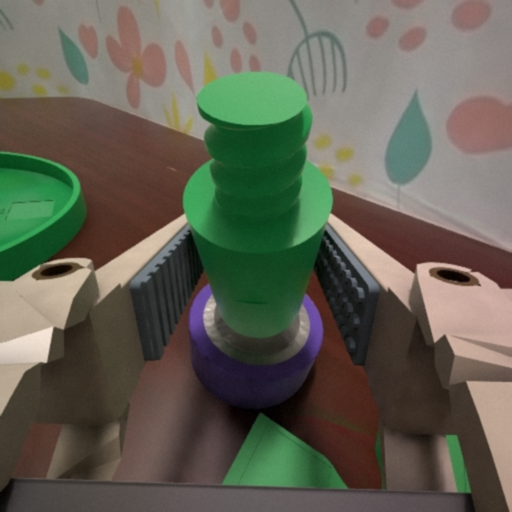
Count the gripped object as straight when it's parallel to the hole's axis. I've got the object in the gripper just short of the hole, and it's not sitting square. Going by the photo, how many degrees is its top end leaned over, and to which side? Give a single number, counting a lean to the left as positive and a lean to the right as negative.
5°
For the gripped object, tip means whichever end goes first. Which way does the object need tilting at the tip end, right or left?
Left
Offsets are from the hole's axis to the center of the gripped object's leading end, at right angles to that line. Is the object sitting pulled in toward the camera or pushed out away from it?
Pushed out away from the camera, 3 mm.
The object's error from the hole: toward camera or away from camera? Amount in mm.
Away from camera, 3 mm.
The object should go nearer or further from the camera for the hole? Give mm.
Nearer, 3 mm.
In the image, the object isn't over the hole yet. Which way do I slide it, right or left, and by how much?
Right, 1 mm
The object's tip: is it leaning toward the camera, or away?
away
